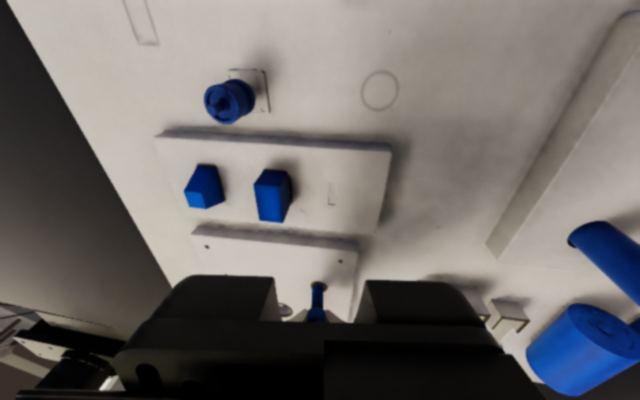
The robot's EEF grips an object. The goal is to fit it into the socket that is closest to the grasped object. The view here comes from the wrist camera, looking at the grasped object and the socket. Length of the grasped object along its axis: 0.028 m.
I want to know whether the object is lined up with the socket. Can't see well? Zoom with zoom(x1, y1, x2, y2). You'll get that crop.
zoom(270, 240, 370, 340)
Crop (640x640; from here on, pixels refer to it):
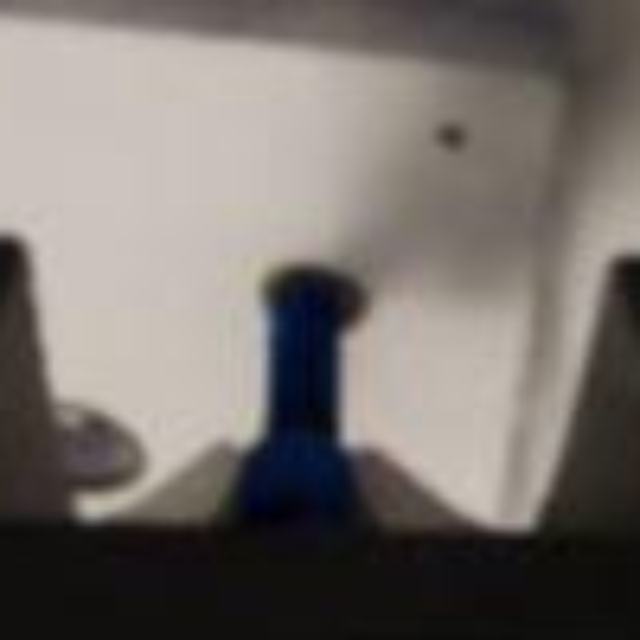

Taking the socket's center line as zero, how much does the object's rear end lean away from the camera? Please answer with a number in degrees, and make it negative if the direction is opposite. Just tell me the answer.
-9

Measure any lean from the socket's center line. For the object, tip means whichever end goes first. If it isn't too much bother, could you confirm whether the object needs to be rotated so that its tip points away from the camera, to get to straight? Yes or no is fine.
No

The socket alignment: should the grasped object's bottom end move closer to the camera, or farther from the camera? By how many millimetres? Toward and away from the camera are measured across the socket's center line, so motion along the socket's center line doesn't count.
0 mm

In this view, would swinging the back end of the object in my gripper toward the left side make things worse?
No

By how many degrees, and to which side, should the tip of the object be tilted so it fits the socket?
5° to the right
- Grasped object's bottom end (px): (305, 310)
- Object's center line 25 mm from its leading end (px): (296, 515)
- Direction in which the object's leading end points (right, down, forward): [0.03, -0.43, 0.90]
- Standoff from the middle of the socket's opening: 2 mm
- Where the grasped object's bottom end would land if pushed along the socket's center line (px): (307, 298)
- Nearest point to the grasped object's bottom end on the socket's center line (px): (312, 313)
